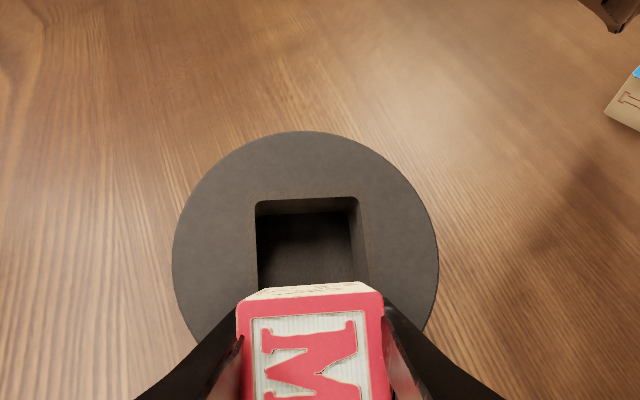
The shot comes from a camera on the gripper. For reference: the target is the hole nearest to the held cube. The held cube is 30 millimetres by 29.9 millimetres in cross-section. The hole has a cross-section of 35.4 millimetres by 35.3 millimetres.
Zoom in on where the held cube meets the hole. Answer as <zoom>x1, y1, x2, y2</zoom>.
<zoom>130, 50, 480, 400</zoom>
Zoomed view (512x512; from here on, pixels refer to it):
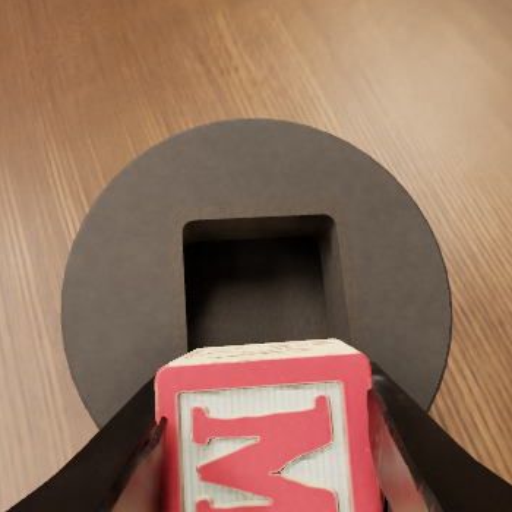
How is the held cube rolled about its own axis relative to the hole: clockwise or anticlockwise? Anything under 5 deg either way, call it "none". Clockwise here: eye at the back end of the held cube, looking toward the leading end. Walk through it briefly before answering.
Across its leading end, its midline runs from (192, 430) to (352, 419)
Matched to the hole, that would run from (192, 431) to (351, 417)
So it's rolled about 1° clockwise
Answer: none
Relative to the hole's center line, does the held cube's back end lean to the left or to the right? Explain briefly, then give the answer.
Leading end at (272, 424)
30 mm back along its center line: (268, 471)
If it were straight, that would be at (302, 433)
The difference has a component of 33.0 px to the left
At about 7.28 px/mm, that's 33.0 / 7.28 = 4.5 mm
Its back end leans asin(4.5 / 30) = 9° that way, so its leading end points to the right
Answer: Left
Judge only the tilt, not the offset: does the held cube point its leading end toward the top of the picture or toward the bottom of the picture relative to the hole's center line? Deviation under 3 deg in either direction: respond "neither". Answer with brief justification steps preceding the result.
Leading end at (272, 424)
30 mm back along its center line: (268, 471)
If it were straight, that would be at (302, 433)
The difference has a component of 38.2 px toward the bottom of the picture
At about 7.96 px/mm, that's 38.2 / 7.96 = 4.8 mm
Its back end leans asin(4.8 / 30) = 9° that way, so its leading end points toward the top of the picture
Answer: Up
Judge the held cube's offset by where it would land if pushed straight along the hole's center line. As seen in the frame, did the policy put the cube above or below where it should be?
Below
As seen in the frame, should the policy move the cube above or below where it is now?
Above
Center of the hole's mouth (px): (266, 293)
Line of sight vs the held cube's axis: 11 deg
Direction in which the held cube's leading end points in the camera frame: [0.00, 0.15, 0.99]
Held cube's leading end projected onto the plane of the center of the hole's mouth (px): (264, 422)
